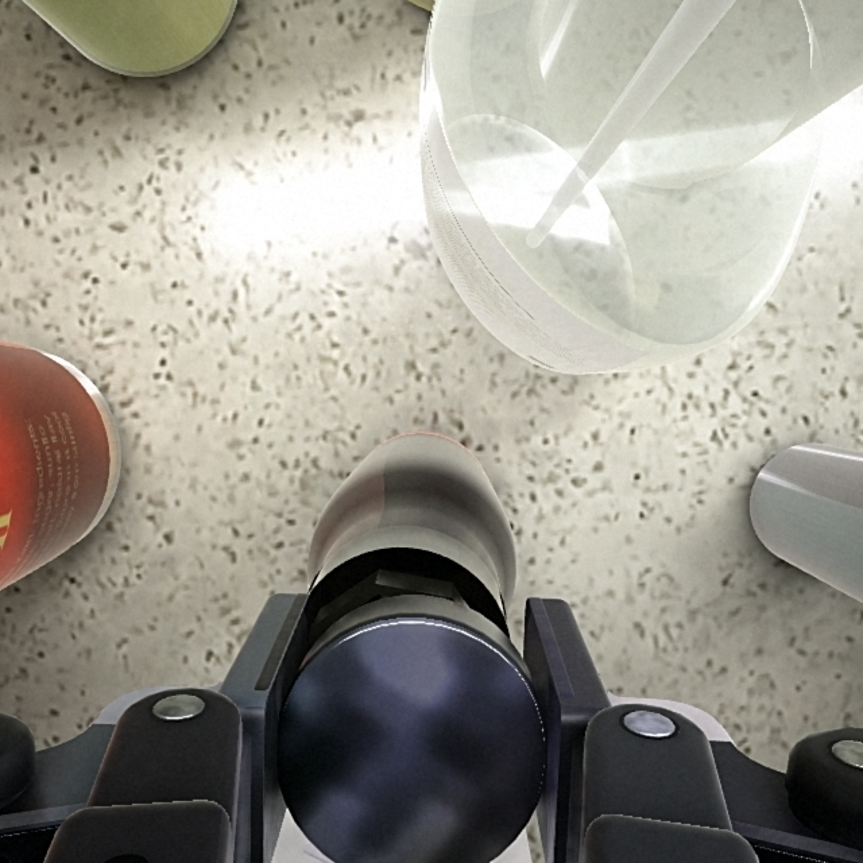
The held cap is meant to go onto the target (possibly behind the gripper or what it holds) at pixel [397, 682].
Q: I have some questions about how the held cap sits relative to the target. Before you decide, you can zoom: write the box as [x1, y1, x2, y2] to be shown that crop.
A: [210, 473, 600, 863]
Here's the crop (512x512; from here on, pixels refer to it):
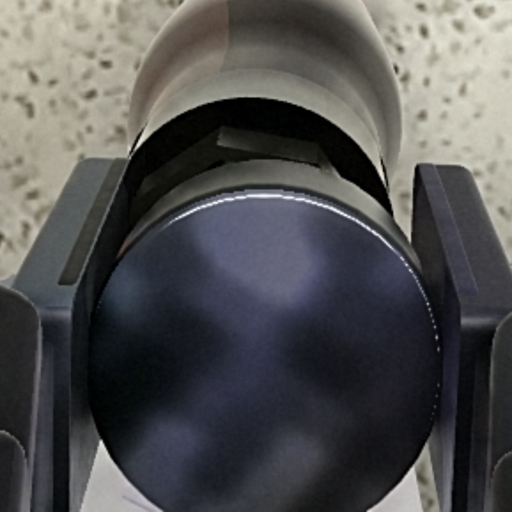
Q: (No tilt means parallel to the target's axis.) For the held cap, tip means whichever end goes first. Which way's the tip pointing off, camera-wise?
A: Away from the camera.
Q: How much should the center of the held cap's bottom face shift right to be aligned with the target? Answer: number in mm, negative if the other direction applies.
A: -2.7
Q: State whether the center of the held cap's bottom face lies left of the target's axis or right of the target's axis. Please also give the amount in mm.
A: Right, 2.7 mm
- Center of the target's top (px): (245, 274)
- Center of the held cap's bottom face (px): (267, 319)
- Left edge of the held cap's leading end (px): (105, 302)
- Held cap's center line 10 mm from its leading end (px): (264, 357)
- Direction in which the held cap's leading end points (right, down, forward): [0.01, -0.02, 1.00]
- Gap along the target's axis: 2.9 mm
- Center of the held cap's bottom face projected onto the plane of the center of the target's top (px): (268, 307)
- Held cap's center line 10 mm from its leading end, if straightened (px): (264, 363)
